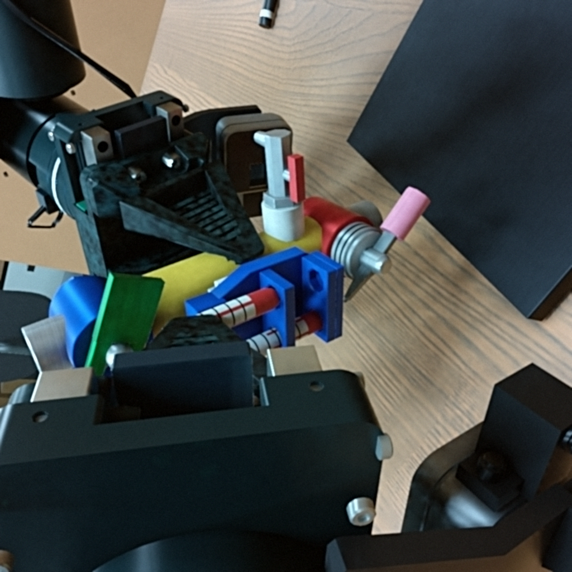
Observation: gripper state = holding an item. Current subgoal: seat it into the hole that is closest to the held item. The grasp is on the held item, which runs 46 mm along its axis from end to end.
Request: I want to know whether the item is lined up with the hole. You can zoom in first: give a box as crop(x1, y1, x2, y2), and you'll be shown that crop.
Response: crop(190, 210, 310, 330)
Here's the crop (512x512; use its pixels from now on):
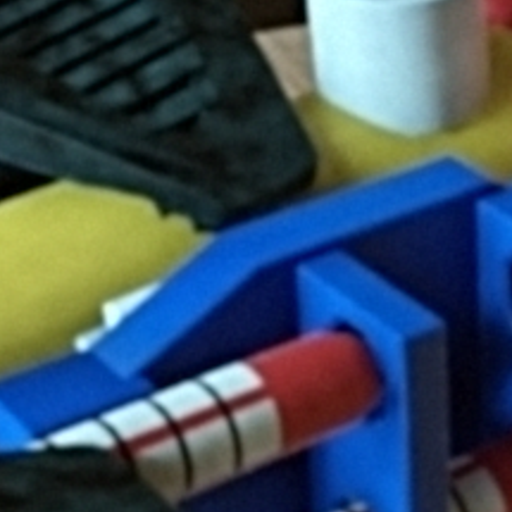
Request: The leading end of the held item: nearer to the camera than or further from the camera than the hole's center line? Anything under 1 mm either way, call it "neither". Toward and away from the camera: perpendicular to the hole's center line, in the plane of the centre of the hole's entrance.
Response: Nearer
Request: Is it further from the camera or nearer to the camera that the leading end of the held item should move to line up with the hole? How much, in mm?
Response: Further, 3.0 mm
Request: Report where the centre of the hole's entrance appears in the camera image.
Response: x=354, y=373
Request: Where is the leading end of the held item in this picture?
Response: x=360, y=368
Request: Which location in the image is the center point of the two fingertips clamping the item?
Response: x=21, y=501
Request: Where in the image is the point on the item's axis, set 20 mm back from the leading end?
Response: x=175, y=444
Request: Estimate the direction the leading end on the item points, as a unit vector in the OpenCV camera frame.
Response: [0.79, -0.32, 0.52]
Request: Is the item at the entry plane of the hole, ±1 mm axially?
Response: Yes
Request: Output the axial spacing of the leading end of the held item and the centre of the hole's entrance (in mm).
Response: 0.7 mm
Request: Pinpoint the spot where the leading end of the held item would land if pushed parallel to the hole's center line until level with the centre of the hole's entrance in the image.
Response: x=367, y=366
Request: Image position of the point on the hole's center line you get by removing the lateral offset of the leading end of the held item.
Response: x=347, y=376
